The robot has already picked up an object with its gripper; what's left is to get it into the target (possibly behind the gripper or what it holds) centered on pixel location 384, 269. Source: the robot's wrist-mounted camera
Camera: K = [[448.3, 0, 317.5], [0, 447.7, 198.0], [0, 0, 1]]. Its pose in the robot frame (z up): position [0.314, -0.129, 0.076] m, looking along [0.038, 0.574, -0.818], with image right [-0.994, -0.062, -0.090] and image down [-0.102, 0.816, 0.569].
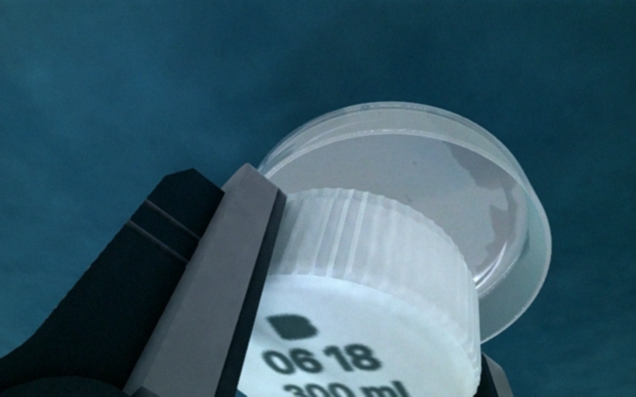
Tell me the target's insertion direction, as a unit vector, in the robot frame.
[0.00, 0.00, -1.00]

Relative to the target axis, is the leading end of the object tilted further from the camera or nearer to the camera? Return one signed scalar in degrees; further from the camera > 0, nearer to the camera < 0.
-4.3

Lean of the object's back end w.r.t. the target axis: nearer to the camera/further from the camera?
further

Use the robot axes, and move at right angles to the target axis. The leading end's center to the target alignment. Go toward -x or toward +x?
-x

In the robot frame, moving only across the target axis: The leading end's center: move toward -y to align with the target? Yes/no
no

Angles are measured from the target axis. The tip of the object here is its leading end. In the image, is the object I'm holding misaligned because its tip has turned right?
Yes

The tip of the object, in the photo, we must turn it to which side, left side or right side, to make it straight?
left

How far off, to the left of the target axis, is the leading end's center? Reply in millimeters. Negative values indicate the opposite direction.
6.4

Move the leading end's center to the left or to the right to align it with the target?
right

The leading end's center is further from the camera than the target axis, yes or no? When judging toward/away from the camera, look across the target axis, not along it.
no

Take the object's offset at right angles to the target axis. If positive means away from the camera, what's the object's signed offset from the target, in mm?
-6.8 mm

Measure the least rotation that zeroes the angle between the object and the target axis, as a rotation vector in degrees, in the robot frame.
[5, -7, 0]

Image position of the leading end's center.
(348,277)

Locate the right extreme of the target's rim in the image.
(543,272)

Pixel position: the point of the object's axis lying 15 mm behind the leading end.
(331,356)

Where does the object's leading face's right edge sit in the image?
(469,292)

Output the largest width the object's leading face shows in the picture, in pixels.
234 px

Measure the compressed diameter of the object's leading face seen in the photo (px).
154 px

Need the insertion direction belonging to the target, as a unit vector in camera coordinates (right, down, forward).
[0.09, -0.57, 0.82]

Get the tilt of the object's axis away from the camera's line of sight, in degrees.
49.9°

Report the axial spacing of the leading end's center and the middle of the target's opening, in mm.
9.2 mm

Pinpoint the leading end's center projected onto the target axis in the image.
(386,306)

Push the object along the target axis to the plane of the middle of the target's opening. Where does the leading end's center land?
(350,242)
